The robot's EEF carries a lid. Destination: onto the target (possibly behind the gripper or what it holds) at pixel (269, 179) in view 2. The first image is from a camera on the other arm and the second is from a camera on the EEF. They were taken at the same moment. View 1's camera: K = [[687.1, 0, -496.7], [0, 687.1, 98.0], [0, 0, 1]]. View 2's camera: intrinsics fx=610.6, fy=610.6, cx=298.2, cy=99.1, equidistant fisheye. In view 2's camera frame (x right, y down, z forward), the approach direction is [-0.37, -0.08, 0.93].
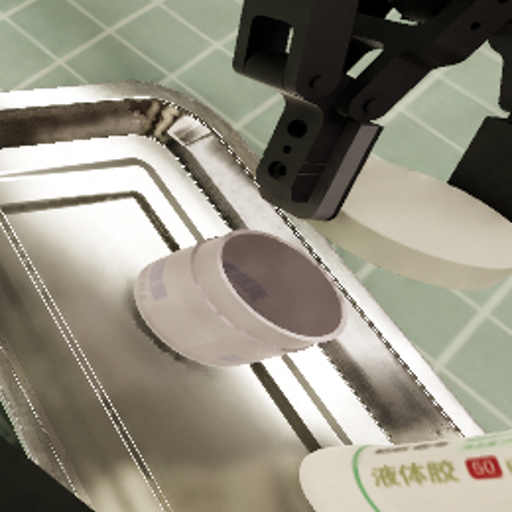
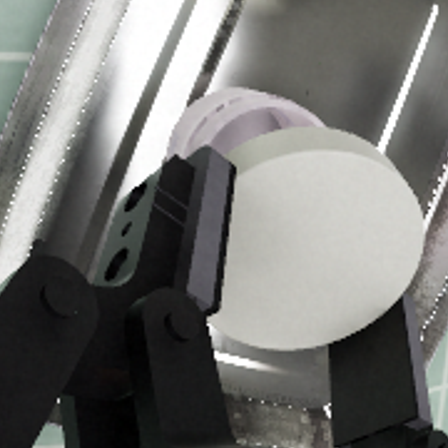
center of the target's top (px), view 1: [280, 282]
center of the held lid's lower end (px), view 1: [386, 228]
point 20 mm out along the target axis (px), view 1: [333, 265]
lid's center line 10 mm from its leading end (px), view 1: [409, 208]
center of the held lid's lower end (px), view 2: [297, 232]
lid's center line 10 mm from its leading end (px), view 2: [307, 258]
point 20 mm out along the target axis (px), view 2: [295, 195]
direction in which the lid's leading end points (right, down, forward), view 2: [-0.21, -0.37, 0.90]
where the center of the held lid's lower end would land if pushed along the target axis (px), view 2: [246, 193]
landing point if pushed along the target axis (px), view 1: [279, 266]
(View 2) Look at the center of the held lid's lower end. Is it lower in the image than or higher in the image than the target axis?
lower
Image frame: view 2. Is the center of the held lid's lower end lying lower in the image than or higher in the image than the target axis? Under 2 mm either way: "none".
lower
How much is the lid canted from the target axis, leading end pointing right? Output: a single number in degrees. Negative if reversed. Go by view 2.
+8
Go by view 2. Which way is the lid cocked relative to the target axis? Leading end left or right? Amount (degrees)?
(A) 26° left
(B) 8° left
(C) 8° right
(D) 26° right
C
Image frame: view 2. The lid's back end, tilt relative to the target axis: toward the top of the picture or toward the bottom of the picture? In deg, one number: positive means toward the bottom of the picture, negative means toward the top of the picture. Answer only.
+17
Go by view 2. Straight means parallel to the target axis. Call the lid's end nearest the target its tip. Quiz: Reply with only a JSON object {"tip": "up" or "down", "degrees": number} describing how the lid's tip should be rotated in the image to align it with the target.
{"tip": "down", "degrees": 17}
